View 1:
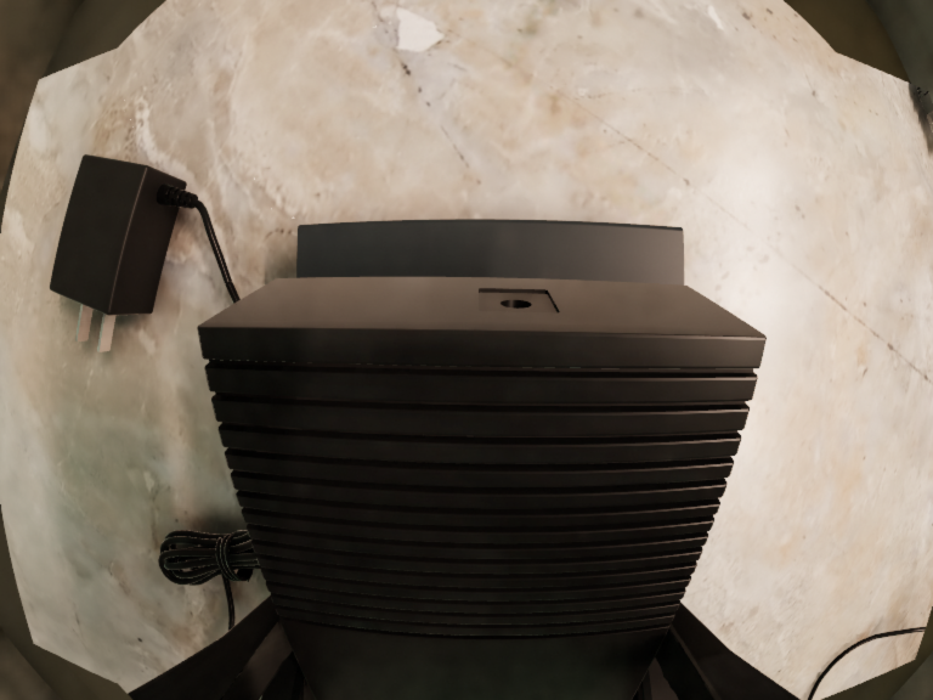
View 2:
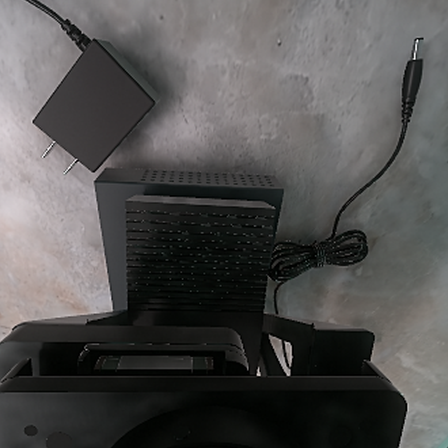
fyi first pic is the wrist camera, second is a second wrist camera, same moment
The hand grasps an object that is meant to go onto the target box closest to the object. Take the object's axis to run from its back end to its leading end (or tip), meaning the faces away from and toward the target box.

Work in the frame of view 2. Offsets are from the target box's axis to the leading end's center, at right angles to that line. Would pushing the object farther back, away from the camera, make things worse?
No
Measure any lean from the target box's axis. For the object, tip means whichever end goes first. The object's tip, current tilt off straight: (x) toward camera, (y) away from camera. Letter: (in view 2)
y
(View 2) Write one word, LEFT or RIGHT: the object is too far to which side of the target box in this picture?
RIGHT
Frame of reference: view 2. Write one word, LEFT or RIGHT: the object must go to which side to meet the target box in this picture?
LEFT
